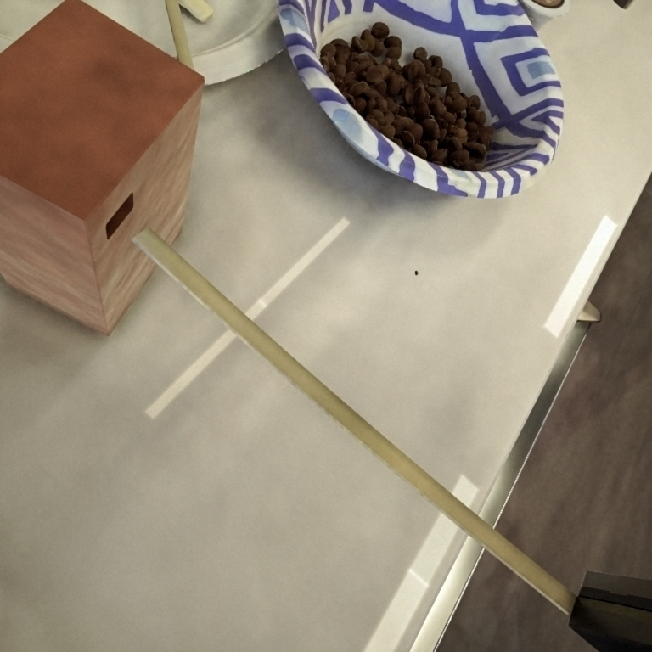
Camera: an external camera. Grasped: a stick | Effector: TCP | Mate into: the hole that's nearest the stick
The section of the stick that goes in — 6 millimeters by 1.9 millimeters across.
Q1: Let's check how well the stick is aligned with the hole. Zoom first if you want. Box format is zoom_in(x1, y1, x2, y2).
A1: zoom_in(100, 150, 280, 330)
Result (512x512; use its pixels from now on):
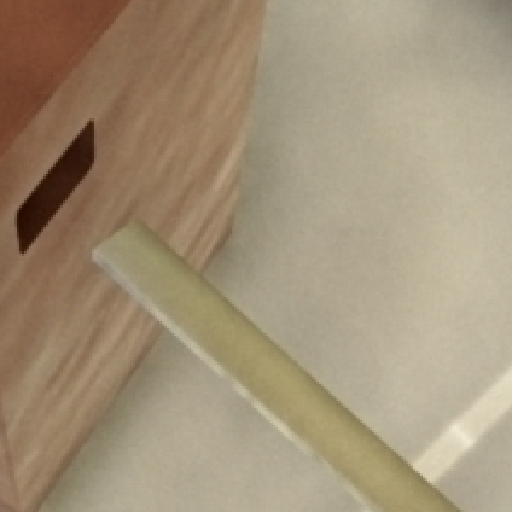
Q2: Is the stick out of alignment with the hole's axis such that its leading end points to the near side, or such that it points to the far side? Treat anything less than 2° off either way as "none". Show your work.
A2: If it were straight, the stick would be seen about 76° from end-on
It's seen about 70° from end-on
Its back end leans 76 - 70 = 6° to the near side, so its leading end points to the far side
=> Far side
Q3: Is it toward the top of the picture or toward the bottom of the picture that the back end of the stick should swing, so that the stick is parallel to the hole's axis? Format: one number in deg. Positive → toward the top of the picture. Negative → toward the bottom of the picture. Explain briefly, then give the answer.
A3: Leading end at [114, 237]
30 mm back along its center line: [380, 459]
If it were straight, that would be at [419, 406]
The difference has a component of 64.2 px toward the bottom of the picture
At about 11.16 px/mm, that's 64.2 / 11.16 = 5.8 mm
Its back end leans asin(5.8 / 30) = 11° that way, so its leading end points toward the top of the picture
=> 11
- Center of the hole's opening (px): [56, 187]
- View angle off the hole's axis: 73°
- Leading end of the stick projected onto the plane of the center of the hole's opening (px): [54, 204]
